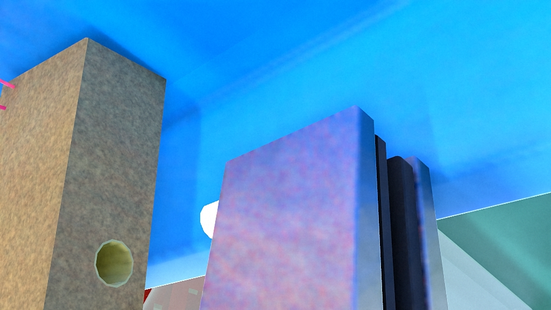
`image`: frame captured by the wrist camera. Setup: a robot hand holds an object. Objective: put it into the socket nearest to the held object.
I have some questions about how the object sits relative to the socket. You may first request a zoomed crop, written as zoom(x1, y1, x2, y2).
zoom(60, 120, 240, 300)
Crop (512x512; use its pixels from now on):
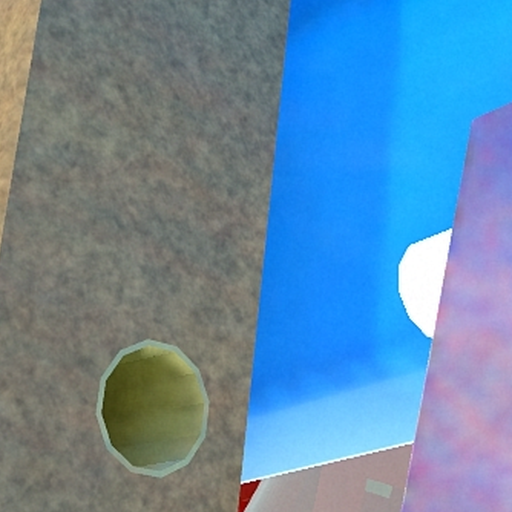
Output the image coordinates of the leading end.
(437, 290)
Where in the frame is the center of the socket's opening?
(154, 407)
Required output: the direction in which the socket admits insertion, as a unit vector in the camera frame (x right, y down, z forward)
[-0.78, 0.22, 0.58]
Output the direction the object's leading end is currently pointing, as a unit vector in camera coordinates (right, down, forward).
[-0.76, 0.32, 0.56]
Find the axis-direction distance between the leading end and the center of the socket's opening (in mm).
23.3 mm
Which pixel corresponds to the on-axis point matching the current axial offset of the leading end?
(404, 361)
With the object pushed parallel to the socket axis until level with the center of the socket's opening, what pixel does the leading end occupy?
(190, 344)
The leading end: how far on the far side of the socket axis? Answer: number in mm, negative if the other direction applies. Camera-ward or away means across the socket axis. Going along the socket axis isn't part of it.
+3.8
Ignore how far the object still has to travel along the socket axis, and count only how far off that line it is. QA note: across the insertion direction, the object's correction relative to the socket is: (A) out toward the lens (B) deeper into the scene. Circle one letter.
A
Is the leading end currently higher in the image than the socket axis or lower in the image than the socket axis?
Higher
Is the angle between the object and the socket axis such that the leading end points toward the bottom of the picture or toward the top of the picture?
Down
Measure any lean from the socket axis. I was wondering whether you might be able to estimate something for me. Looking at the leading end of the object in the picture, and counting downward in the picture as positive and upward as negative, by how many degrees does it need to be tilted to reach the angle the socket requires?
-6°
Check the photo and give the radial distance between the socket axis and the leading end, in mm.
5.3 mm
